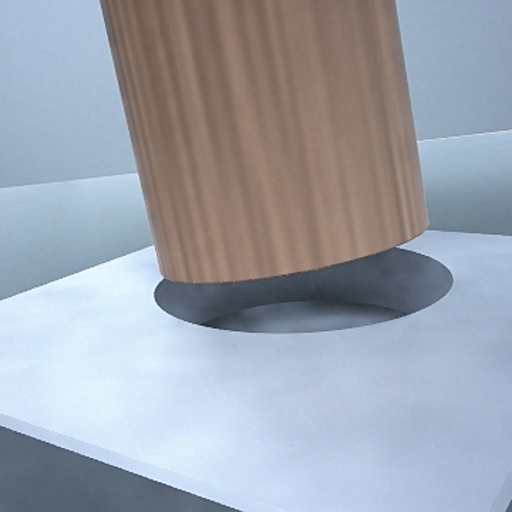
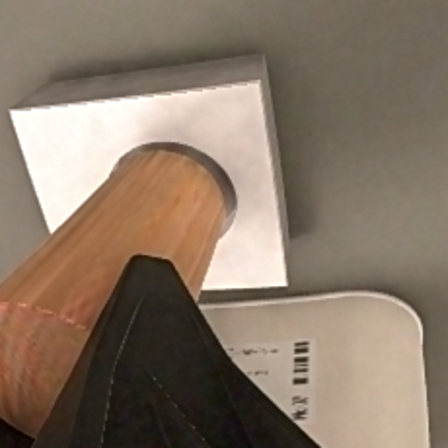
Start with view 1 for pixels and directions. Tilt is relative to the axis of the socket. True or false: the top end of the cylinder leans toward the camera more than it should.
False

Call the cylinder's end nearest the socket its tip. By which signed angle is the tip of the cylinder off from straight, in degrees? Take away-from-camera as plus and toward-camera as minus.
-4.6°

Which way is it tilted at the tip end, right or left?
right

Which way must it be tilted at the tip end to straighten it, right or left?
left

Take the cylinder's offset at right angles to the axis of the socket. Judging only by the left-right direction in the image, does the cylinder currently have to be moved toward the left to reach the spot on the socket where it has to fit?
No
